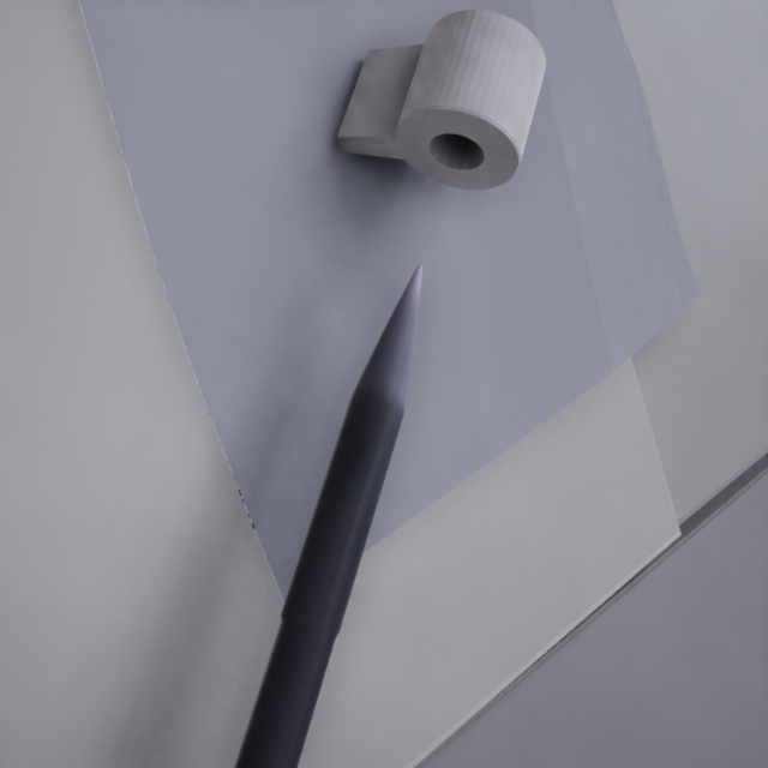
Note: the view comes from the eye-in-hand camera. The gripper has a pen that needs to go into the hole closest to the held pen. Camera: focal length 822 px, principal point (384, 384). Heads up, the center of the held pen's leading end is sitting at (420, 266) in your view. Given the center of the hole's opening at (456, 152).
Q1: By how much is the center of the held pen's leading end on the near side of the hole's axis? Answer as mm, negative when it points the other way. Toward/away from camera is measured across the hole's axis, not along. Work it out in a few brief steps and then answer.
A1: Leading end at (420, 266), hole at (456, 152)
Gap along the axis ≈ 22.0 mm
Pushed straight in, it lands at (452, 158)
Its miss has a component of 7.2 px to the far side
Scale that way ≈ 3.37 px/mm
Offset = 7.2 / 3.37 = 2.1 mm
Final answer: -2.1

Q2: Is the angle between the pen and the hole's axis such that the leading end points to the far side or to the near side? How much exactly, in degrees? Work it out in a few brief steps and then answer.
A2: Leading end at (420, 266)
50 mm back along its center line: (332, 556)
If it were straight, that would be at (332, 556)
The difference has a component of 0.3 px to the near side
At about 0.72 px/mm, that's 0.3 / 0.72 = 0.4 mm
Its back end leans asin(0.4 / 50) = 0° that way
Final answer: 0°

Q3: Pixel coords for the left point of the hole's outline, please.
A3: (428, 144)

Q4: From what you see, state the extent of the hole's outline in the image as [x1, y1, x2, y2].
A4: [429, 133, 483, 169]

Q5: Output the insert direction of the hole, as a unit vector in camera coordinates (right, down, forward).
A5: [0.27, -0.91, 0.32]

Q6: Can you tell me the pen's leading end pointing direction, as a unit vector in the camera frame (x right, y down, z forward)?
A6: [0.27, -0.91, 0.32]

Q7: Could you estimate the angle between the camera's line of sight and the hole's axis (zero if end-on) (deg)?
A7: 55°
